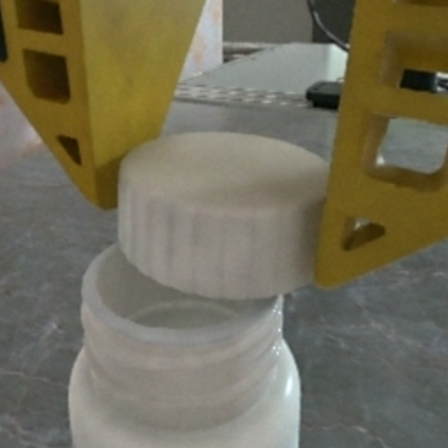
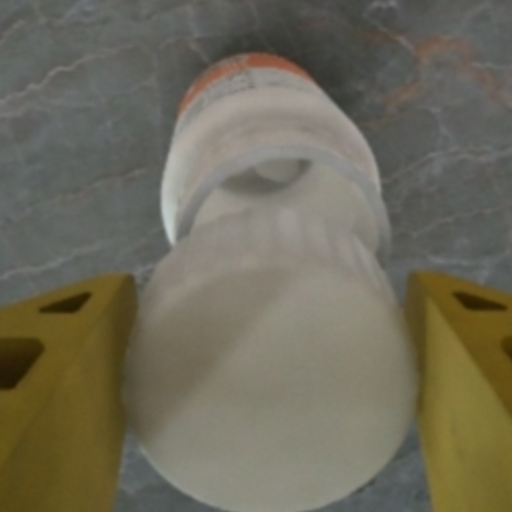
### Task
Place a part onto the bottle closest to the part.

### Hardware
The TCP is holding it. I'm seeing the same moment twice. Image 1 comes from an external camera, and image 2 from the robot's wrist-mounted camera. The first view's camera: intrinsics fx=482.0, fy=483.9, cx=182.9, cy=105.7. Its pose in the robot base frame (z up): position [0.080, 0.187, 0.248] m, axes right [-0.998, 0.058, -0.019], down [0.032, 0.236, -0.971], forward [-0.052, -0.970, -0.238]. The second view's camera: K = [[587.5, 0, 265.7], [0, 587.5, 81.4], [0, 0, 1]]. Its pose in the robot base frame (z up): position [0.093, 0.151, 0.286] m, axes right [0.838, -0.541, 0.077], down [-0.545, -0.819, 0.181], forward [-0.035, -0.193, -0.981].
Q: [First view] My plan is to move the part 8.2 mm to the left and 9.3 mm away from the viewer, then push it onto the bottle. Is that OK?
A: No. That move goes the wrong way. Tilt the part's back end 3 degrees to the left, pivoting on its leading end. Move the part 8.2 mm to the left and 9.3 mm toward the viewer. Then guide it straight on.
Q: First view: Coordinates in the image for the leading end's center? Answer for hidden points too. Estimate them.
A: (223, 232)
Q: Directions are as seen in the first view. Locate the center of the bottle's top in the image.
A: (180, 271)
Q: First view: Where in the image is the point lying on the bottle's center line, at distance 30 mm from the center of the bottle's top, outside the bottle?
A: (177, 112)
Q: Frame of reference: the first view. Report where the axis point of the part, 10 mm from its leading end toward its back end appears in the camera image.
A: (226, 186)
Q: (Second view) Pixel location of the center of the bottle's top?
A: (285, 250)
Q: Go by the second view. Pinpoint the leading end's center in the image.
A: (268, 328)
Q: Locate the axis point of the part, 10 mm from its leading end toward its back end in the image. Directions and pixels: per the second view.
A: (270, 369)
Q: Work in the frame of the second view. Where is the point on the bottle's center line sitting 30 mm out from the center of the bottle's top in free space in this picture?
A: (314, 373)
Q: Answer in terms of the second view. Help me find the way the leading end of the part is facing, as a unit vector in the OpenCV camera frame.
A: [-0.02, -0.19, 0.98]
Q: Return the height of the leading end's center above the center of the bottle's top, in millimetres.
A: 2.7
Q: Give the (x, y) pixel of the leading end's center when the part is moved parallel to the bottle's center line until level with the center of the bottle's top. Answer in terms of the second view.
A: (267, 318)
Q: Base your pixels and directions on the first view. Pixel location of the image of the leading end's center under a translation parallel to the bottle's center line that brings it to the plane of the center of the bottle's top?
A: (223, 244)
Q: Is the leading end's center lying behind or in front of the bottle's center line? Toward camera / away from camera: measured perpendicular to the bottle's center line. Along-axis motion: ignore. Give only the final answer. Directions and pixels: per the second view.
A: behind
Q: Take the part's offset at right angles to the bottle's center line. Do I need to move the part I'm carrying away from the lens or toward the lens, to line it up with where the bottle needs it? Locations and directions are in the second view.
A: I need to move it toward the lens.
